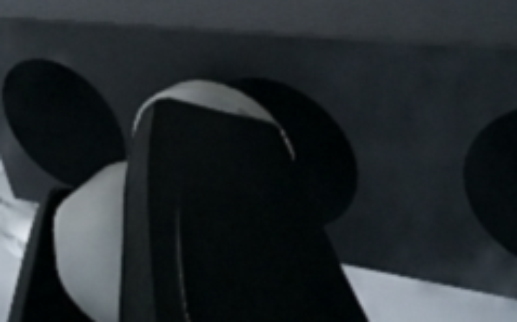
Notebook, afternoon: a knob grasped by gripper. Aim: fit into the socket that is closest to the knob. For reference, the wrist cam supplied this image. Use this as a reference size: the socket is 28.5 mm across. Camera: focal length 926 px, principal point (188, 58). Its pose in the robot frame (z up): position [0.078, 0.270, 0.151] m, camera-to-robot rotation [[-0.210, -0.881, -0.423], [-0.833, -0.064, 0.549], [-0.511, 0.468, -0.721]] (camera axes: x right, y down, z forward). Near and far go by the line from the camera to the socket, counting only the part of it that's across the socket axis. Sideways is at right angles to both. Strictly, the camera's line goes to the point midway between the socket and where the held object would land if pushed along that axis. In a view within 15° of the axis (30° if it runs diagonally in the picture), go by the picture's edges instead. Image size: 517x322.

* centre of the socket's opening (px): (273, 155)
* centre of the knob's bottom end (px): (220, 149)
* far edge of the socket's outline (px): (233, 199)
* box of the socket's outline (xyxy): [197, 77, 358, 228]
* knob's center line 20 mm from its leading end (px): (159, 228)
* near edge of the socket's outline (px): (319, 104)
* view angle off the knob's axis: 47°
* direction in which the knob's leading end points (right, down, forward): [0.47, -0.51, 0.72]
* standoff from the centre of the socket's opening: 3.6 mm
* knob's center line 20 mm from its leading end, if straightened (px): (153, 223)
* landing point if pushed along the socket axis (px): (231, 137)
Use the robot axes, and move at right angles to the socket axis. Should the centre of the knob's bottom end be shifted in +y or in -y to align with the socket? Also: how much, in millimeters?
7.4 mm -y
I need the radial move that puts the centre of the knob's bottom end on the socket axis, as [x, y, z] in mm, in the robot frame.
[-2.4, -7.4, 0.0]
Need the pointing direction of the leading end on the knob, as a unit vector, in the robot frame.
[0.04, 0.04, -1.00]
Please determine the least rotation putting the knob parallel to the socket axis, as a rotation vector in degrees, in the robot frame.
[-2, 2, 0]
